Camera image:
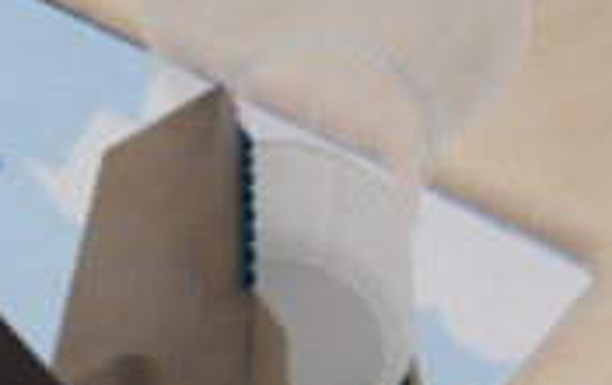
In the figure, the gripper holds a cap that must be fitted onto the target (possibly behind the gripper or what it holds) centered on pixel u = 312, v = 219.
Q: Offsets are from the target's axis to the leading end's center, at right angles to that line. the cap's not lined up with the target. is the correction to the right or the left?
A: to the right

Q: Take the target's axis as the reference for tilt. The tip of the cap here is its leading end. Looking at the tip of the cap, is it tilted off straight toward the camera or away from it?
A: Away
